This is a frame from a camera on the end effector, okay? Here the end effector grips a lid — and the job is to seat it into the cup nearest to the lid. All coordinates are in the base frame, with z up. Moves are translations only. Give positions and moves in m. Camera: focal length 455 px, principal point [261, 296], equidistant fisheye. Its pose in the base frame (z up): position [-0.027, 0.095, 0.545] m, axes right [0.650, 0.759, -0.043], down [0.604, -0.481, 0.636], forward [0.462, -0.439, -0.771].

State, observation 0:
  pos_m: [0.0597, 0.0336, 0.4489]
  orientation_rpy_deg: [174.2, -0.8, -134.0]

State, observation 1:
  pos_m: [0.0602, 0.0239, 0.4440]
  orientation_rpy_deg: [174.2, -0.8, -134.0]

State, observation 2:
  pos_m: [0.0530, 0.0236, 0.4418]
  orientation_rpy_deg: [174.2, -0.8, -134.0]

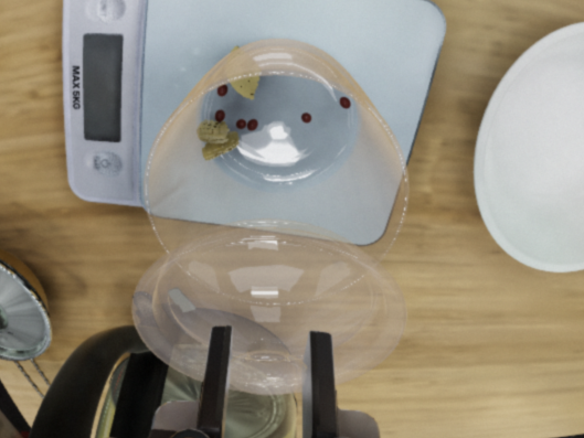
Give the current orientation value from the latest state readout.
[174.2, -0.8, -134.0]
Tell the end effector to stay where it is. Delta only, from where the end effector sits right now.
[0.0000, 0.0000, 0.0000]
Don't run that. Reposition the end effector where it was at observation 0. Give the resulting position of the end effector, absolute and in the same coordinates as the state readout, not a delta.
[0.0597, 0.0336, 0.4489]
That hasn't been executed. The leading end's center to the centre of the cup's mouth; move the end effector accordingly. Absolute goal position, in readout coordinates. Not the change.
[0.0281, 0.0466, 0.4323]
